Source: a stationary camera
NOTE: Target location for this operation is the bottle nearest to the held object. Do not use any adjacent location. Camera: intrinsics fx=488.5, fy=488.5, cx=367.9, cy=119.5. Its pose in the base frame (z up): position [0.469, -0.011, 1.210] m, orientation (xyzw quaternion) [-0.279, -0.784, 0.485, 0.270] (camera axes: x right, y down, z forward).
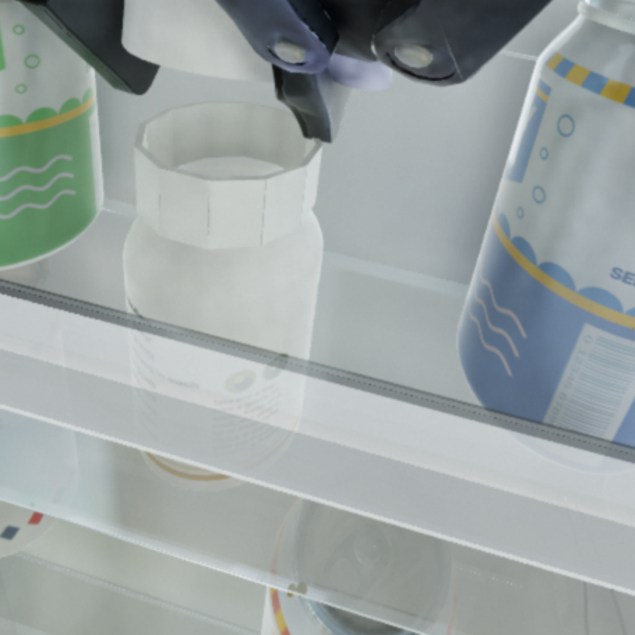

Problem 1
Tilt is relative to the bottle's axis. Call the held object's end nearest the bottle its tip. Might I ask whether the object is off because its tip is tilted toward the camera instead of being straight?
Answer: Yes

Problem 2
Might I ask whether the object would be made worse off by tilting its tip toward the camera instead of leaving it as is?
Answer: Yes

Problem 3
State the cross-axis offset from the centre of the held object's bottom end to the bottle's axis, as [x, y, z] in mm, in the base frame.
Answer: [6.6, 13.4, 0.0]

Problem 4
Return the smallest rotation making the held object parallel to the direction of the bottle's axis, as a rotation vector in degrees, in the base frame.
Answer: [-3, 6, 0]

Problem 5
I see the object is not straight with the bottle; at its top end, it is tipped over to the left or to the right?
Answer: It is tipped to the right.

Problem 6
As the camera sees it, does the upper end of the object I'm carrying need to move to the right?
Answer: No

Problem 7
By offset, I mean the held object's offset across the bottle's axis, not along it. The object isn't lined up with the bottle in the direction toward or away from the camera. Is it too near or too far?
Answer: Too far

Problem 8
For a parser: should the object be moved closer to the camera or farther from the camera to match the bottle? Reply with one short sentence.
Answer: It should be moved closer to the camera.
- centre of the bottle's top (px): (232, 134)
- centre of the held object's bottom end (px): (229, 55)
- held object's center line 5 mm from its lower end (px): (232, 34)
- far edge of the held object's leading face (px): (230, 39)
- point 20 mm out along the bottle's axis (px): (237, 42)
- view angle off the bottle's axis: 64°

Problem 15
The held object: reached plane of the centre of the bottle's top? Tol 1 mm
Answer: no
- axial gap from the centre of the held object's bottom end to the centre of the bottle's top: 12.6 mm
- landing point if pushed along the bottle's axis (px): (227, 106)
